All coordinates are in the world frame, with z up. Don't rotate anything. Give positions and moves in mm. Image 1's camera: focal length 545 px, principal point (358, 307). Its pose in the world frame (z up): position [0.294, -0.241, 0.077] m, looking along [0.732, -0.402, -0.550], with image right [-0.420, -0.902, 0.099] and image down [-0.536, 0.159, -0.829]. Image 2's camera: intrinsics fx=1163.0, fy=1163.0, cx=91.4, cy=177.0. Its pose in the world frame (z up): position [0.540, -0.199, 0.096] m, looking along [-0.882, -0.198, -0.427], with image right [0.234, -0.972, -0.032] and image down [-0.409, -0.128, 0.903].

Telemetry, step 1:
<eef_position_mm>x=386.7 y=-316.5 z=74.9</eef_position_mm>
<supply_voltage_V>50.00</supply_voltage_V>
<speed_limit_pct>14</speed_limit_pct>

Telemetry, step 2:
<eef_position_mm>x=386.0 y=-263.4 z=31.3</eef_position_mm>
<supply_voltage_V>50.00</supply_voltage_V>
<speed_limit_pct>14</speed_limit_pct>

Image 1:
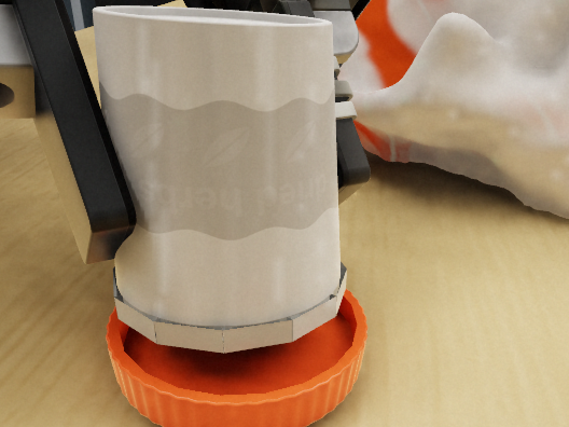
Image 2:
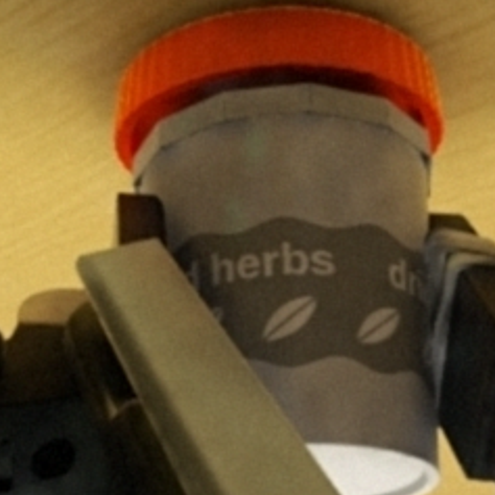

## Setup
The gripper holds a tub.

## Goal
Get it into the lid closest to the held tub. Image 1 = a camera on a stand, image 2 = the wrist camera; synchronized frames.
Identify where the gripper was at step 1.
x=386.7 y=-316.5 z=74.9
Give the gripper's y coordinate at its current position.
-263.4
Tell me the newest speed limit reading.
14%
